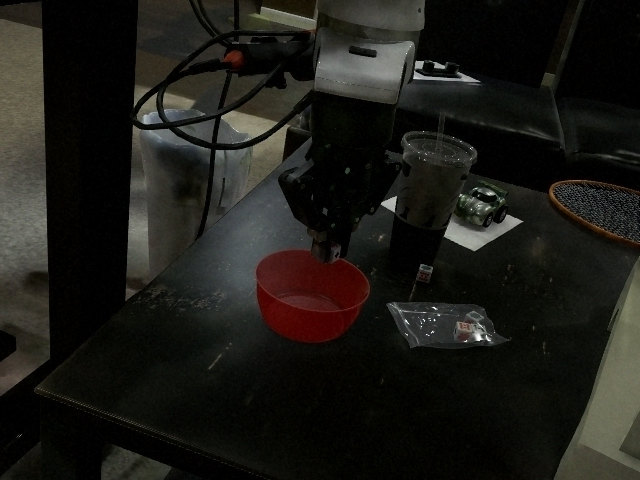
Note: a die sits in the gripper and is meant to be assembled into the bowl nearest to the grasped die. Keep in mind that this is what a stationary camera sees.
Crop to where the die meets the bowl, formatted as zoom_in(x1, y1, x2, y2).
zoom_in(170, 170, 430, 430)
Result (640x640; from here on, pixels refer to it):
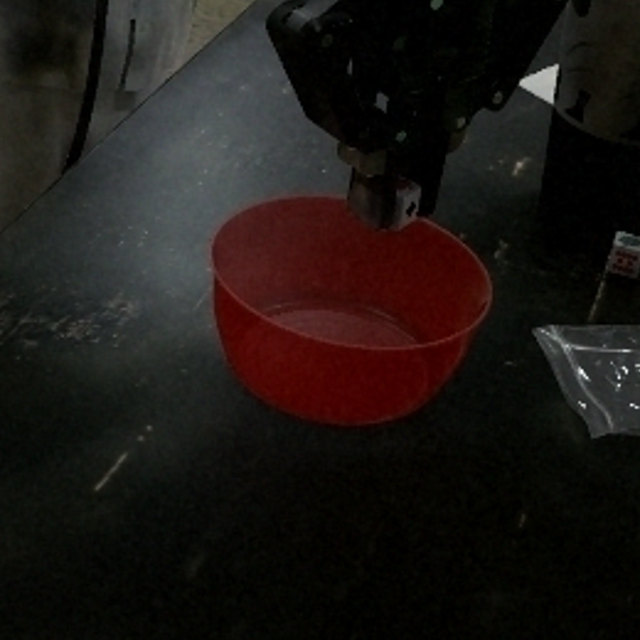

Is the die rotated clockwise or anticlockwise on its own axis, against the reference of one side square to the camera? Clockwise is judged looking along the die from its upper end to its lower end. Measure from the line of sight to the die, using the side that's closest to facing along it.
Clockwise

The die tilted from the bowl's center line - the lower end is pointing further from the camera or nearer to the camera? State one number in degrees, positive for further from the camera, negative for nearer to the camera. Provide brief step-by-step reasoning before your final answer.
Lower end at (390, 218)
10 mm back along its center line: (395, 196)
If it were straight, that would be at (395, 196)
The difference has a component of 0.1 px nearer to the camera
At about 1.19 px/mm, that's 0.1 / 1.19 = 0.1 mm
Its upper end leans asin(0.1 / 10) = 1° that way, so its lower end points further from the camera
Answer: 1

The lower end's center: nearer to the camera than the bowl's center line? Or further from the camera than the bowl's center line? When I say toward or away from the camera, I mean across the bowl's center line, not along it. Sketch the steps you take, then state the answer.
Lower end at (390, 218), bowl at (351, 265)
Gap along the axis ≈ 30.3 mm
Pushed straight in, it lands at (377, 281)
Its miss has a component of 10.1 px nearer to the camera
Scale that way ≈ 1.26 px/mm
Offset = 10.1 / 1.26 = 8.0 mm
Answer: Nearer
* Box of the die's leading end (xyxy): [363, 203, 417, 233]
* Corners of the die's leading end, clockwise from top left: (363, 217), (384, 203), (417, 219), (397, 233)
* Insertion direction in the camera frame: [-0.17, 0.87, 0.46]
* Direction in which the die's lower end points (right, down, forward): [-0.17, 0.87, 0.47]
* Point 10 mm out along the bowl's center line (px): (355, 245)
